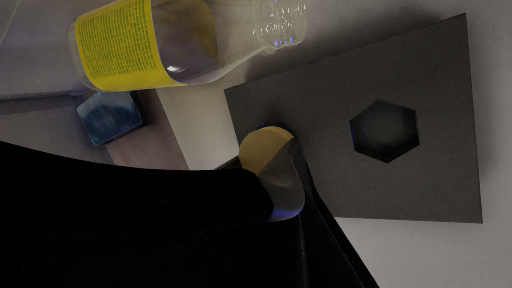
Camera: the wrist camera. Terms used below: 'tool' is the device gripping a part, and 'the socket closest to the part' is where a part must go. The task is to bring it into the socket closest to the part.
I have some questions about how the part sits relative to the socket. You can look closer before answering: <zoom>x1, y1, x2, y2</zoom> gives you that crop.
<zoom>230, 100, 350, 220</zoom>
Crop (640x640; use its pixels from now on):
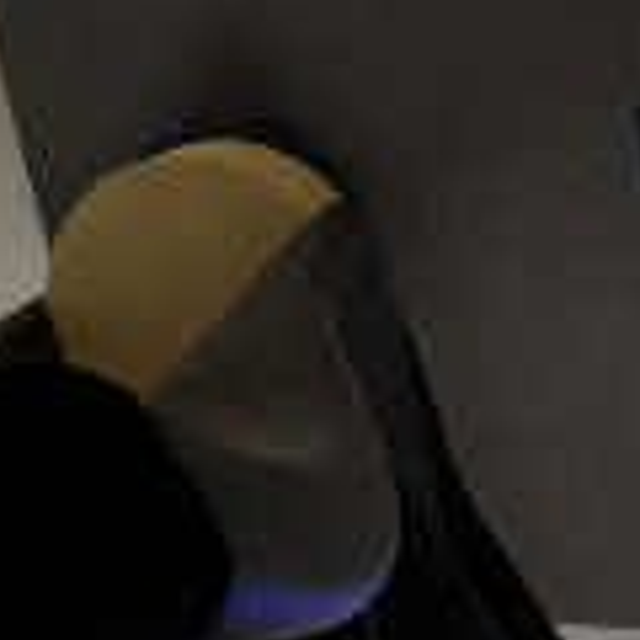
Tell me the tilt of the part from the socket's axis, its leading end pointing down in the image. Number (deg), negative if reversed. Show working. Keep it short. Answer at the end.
Leading end at [228, 285]
10 mm back along its center line: [199, 307]
If it were straight, that would be at [188, 316]
The difference has a component of 10.8 px up in the image
At about 9.14 px/mm, that's 10.8 / 9.14 = 1.2 mm
Its back end leans asin(1.2 / 10) = 7° that way, so its leading end points down in the image
Answer: 7
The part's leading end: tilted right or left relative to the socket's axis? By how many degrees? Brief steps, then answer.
Leading end at [228, 285]
10 mm back along its center line: [199, 307]
If it were straight, that would be at [188, 316]
The difference has a component of 10.6 px right
At about 9.02 px/mm, that's 10.6 / 9.02 = 1.2 mm
Its back end leans asin(1.2 / 10) = 7° that way, so its leading end points left
Answer: left, 7 degrees
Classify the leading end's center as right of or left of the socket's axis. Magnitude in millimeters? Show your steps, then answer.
Leading end at [228, 285], socket at [238, 247]
Gap along the axis ≈ 12.3 mm
Pushed straight in, it lands at [271, 253]
Its miss has a component of 34.1 px right
Scale that way ≈ 7.92 px/mm
Offset = 34.1 / 7.92 = 4.3 mm
Answer: right, 4.3 mm
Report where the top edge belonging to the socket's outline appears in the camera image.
[241, 110]
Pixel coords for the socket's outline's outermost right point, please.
[373, 269]
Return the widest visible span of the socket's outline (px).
280 px
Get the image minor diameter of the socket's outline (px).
243 px
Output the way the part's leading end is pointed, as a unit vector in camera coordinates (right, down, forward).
[0.36, -0.18, 0.91]
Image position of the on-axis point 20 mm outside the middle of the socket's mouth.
[161, 301]
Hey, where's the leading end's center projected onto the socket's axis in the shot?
[192, 278]
